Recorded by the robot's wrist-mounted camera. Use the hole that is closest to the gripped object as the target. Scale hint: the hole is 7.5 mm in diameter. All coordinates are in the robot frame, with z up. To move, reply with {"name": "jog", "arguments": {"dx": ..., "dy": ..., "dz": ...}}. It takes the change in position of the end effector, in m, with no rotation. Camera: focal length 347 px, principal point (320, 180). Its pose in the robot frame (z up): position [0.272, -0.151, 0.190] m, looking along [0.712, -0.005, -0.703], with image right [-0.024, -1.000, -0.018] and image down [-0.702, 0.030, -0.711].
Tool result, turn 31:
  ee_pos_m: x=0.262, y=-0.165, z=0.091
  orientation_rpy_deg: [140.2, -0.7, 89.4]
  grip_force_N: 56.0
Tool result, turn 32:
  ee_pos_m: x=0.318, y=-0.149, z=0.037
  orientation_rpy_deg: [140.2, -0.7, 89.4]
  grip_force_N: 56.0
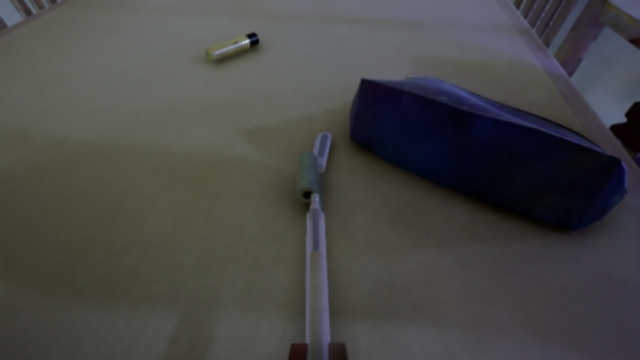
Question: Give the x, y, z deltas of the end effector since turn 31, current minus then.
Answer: x=0.056, y=0.016, z=-0.054
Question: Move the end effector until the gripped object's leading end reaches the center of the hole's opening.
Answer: {"name": "jog", "arguments": {"dx": 0.011, "dy": 0.005, "dz": -0.010}}
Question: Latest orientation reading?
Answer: [140.2, -0.7, 89.4]
